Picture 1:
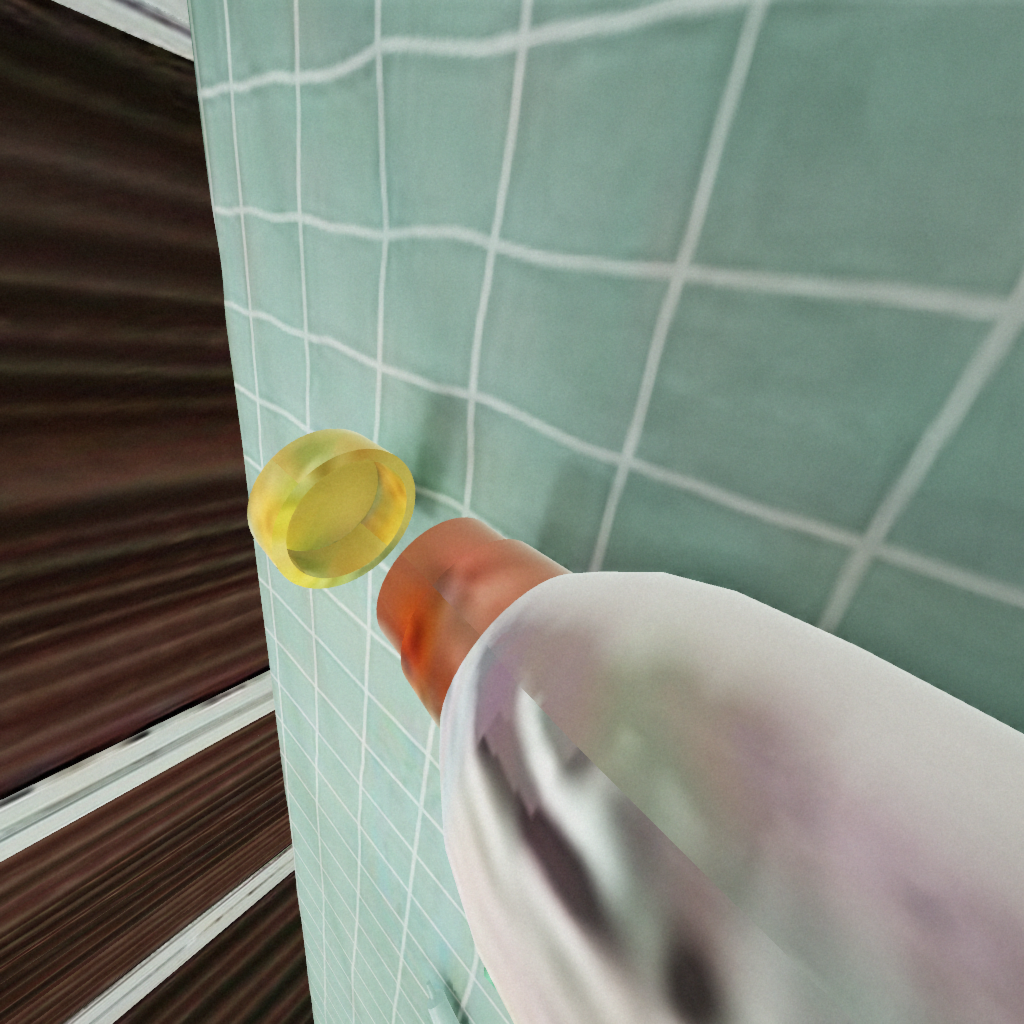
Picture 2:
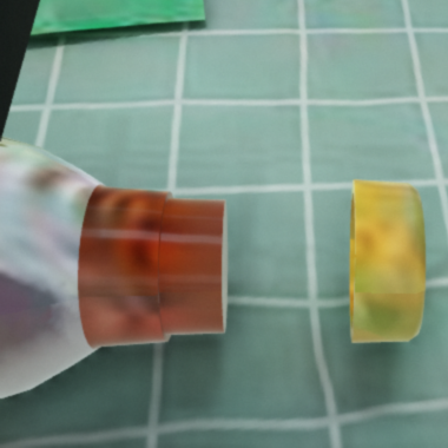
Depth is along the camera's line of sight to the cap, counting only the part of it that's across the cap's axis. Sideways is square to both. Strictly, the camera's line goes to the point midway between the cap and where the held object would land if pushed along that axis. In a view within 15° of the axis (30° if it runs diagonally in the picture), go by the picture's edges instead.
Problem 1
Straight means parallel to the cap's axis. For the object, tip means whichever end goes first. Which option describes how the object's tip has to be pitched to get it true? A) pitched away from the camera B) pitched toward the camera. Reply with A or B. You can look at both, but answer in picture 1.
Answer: B
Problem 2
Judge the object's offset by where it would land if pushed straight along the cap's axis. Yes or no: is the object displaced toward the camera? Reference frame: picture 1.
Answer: No
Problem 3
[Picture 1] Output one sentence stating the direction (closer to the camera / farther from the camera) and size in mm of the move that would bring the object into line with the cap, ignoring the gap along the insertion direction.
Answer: Move it 1.8 mm closer to the camera.
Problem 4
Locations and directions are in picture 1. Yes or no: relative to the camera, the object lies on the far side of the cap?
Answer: Yes
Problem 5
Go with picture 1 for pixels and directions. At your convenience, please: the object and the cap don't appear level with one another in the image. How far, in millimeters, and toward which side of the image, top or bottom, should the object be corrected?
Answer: Toward the bottom, 2.5 mm
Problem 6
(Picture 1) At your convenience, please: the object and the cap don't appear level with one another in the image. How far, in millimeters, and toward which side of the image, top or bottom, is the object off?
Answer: Toward the top, 2.5 mm
